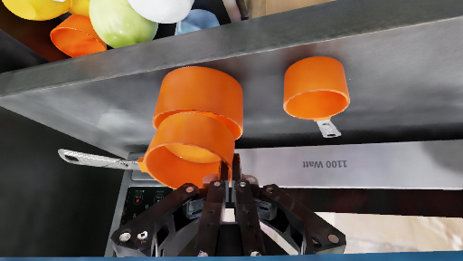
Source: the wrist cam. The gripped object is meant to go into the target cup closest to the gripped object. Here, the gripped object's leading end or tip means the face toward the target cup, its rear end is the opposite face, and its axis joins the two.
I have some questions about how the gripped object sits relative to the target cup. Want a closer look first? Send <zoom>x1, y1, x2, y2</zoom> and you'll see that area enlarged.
<zoom>80, 30, 280, 230</zoom>
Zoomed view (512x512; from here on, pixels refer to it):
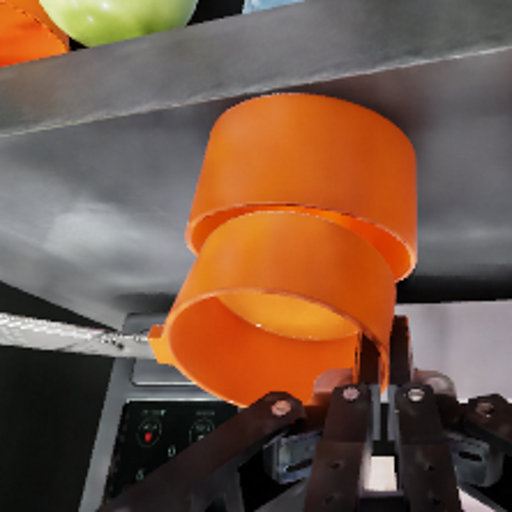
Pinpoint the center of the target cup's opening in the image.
(302, 256)
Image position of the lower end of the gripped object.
(298, 280)
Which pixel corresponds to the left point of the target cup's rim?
(190, 242)
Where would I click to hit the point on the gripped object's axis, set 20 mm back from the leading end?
(286, 326)
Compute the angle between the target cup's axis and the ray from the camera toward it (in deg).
68
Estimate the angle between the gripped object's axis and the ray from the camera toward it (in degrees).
52
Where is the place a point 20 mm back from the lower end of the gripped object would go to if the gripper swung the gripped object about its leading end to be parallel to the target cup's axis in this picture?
(291, 335)
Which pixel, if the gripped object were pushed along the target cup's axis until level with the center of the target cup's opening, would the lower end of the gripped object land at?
(303, 240)
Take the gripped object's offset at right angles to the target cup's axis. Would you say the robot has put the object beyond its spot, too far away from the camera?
No
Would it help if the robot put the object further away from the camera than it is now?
Yes
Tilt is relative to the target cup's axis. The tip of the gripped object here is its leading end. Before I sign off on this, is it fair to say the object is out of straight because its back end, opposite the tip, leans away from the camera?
No
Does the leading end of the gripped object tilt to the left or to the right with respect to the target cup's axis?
Right
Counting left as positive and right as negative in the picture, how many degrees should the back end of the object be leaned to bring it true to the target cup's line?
-6°
